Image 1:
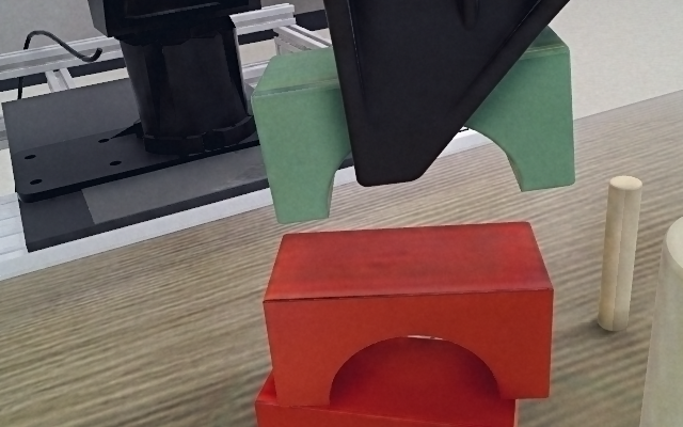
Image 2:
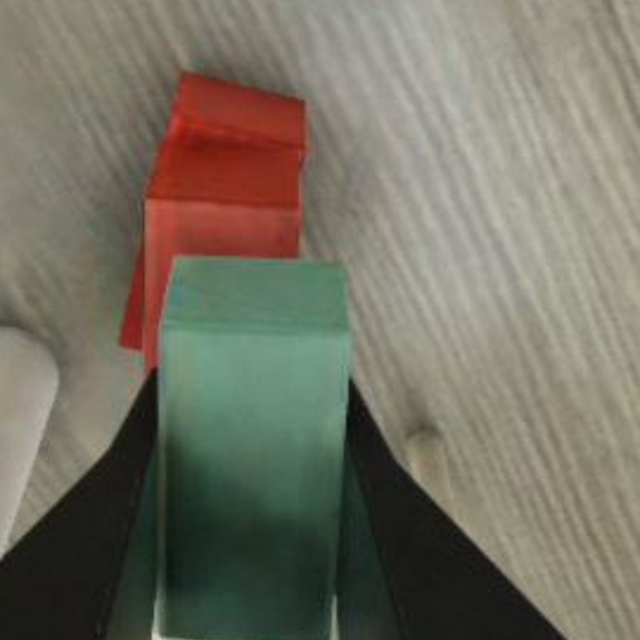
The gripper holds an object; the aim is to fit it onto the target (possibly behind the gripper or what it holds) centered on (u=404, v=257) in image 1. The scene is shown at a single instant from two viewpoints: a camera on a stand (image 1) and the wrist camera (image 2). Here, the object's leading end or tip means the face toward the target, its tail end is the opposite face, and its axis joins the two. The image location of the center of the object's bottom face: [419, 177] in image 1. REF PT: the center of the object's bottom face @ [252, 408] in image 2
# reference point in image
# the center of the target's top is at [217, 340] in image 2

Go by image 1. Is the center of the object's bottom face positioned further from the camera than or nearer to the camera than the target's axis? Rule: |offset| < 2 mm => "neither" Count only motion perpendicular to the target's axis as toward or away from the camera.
Further
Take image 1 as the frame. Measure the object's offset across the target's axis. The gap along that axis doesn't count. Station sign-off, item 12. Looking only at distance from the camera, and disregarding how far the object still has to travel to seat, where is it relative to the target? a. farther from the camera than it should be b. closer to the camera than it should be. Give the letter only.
a
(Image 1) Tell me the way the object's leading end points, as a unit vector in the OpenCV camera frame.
[0.17, 0.88, 0.43]
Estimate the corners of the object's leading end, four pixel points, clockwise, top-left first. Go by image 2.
[173, 252], [342, 259], [324, 550], [170, 541]
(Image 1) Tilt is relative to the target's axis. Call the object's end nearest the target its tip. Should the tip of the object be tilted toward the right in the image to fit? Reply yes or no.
no
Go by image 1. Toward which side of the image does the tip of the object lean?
Right
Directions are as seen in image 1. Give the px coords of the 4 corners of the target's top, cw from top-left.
[279, 232], [530, 219], [556, 288], [261, 302]
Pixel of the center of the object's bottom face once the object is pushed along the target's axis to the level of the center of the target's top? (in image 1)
[422, 240]
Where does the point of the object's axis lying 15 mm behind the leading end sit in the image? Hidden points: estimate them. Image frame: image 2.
[250, 451]
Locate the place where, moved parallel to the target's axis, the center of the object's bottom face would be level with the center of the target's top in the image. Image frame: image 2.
[254, 361]
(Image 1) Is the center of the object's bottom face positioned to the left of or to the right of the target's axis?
Right
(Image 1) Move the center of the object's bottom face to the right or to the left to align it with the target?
Left
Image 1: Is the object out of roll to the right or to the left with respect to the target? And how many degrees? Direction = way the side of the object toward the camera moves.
0 degrees
